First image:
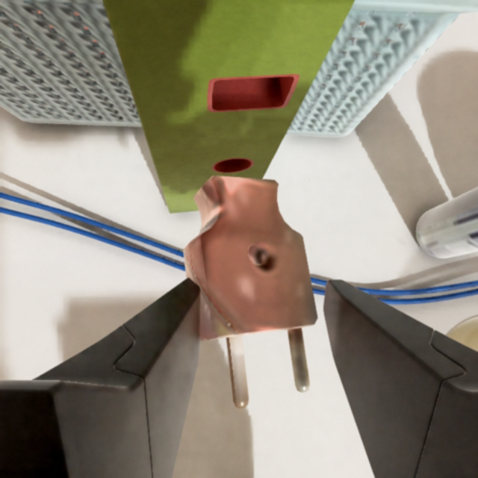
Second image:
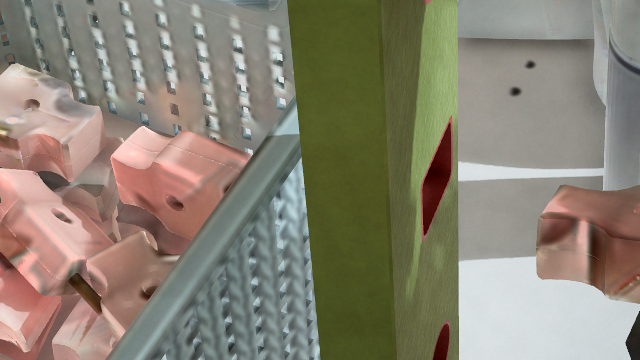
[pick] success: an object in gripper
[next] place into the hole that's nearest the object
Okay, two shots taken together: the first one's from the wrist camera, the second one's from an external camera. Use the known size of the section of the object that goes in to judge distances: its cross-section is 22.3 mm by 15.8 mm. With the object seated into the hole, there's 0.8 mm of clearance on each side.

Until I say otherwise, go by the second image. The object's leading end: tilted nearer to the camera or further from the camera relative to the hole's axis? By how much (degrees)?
further, 5°

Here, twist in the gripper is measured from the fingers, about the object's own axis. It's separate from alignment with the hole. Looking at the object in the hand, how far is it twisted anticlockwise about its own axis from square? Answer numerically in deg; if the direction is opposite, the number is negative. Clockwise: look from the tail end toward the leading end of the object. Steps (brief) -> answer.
Across its leading end, its midline runs from (546, 199) to (547, 261)
Square in the fingers, that would run from (543, 206) to (550, 253)
So it's rolled about 23° clockwise
=> -23

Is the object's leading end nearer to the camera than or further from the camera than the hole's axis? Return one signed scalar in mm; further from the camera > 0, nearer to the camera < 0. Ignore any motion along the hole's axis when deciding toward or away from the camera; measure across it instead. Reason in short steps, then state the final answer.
The second image: leading end at (546, 230), hole at (437, 179)
The first image: leading end at (234, 186), hole at (251, 94)
Let g be the gap along the axis, d the offset away from the second image's camera, and s the offset downward in the second image
s ≈ 6.8 mm
In the second image it looks 26.0 mm out along the axis: 0.98 g + 0.21 d = 26.0
In the first image it looks -8.4 mm across the axis (right is positive): 0.56 d - 0.83 s = -8.4
Solving: g = 27.6 mm, d = -4.9 mm
=> -4.9

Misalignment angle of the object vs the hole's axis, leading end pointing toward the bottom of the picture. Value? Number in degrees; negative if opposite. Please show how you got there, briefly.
Leading end at (546, 230)
20 mm back along its center line: (636, 238)
If it were straight, that would be at (636, 247)
The difference has a component of 8.6 px toward the top of the picture
At about 4.57 px/mm, that's 8.6 / 4.57 = 1.9 mm
Its tail end leans asin(1.9 / 20) = 5° that way, so its leading end points toward the bottom of the picture
=> +5

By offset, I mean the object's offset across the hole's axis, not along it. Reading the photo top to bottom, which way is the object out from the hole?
Toward the bottom

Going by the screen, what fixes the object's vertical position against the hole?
Bring it higher

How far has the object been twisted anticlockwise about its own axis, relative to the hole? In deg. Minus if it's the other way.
-20

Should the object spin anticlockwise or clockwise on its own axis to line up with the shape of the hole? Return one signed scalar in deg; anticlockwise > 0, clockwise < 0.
+20

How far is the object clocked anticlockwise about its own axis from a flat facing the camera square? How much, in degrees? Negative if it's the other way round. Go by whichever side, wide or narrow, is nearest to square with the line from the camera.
+24
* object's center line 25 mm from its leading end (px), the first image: (247, 268)
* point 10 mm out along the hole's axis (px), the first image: (255, 125)
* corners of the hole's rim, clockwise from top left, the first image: (213, 80), (296, 76), (282, 106), (211, 111)
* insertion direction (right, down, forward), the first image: [-0.12, -0.98, 0.15]
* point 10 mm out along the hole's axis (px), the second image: (479, 187)
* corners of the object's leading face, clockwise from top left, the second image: (558, 181), (558, 242), (534, 281), (534, 218)
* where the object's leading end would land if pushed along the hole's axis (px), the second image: (427, 207)
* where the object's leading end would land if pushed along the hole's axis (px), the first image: (223, 98)
